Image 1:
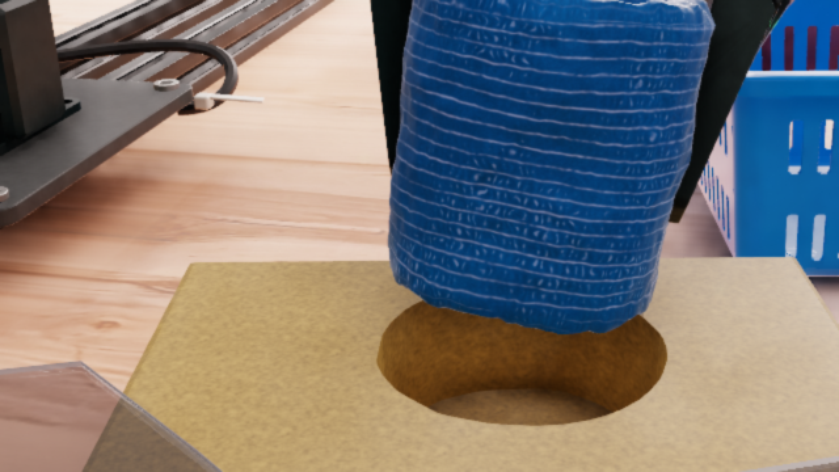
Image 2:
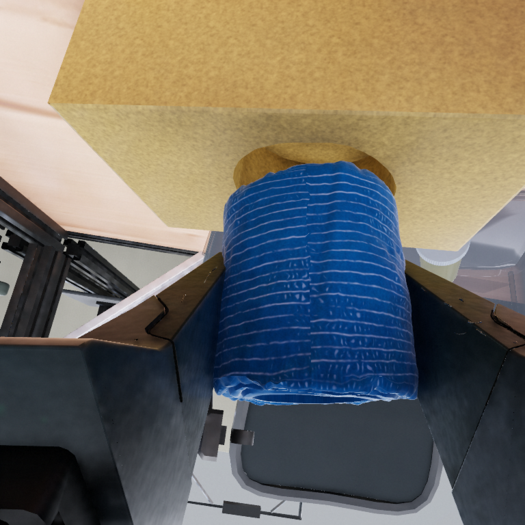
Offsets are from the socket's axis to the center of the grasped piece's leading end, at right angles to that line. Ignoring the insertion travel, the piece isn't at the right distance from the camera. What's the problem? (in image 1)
It's too far from the camera.
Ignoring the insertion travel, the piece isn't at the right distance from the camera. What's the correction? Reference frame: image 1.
Bring it closer to the camera.
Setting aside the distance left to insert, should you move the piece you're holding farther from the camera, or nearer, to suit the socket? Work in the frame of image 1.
Nearer
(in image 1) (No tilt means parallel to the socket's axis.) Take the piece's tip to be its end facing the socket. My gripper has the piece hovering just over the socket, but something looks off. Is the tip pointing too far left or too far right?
Too far left.
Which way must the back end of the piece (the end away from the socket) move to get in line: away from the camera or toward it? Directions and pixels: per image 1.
Toward it
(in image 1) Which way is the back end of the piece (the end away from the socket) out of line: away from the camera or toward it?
Away from the camera
